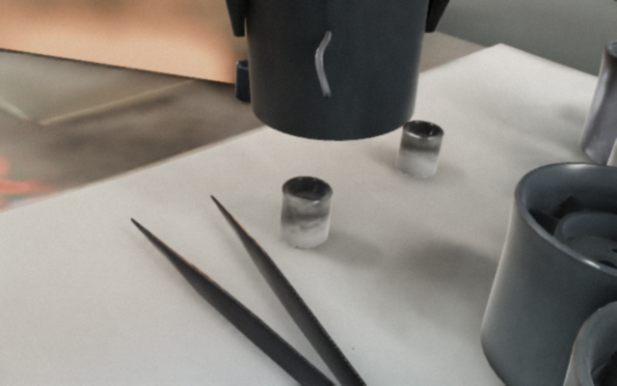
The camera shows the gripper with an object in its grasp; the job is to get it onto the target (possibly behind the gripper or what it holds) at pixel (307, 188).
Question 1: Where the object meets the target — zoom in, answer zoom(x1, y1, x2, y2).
zoom(180, 0, 450, 270)
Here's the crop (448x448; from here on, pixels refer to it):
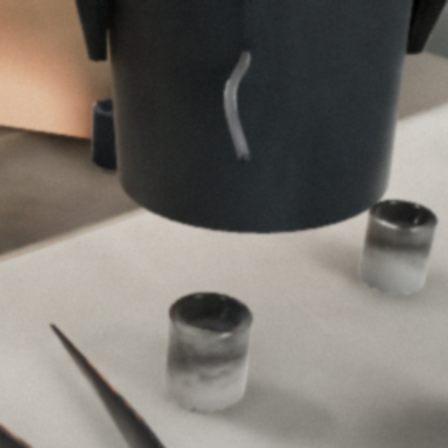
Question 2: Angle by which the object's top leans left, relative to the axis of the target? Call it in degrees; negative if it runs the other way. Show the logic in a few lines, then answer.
Lower end at (253, 172)
30 mm back along its center line: (257, 16)
If it were straight, that would be at (270, 16)
The difference has a component of 13.0 px left
At about 5.62 px/mm, that's 13.0 / 5.62 = 2.3 mm
Its top leans asin(2.3 / 30) = 4° that way, so its lower end points right
Final answer: +4
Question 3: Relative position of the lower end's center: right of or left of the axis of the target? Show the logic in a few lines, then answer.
Lower end at (253, 172), target at (211, 312)
Gap along the axis ≈ 32.2 mm
Pushed straight on, it lands at (237, 314)
Its miss has a component of 25.9 px right
Scale that way ≈ 4.77 px/mm
Offset = 25.9 / 4.77 = 5.4 mm
Final answer: Right
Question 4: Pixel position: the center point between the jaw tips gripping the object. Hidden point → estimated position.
(246, 11)
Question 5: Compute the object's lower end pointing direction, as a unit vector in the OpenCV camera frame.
[-0.01, 0.85, 0.53]
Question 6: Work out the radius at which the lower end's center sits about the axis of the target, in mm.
5.5 mm
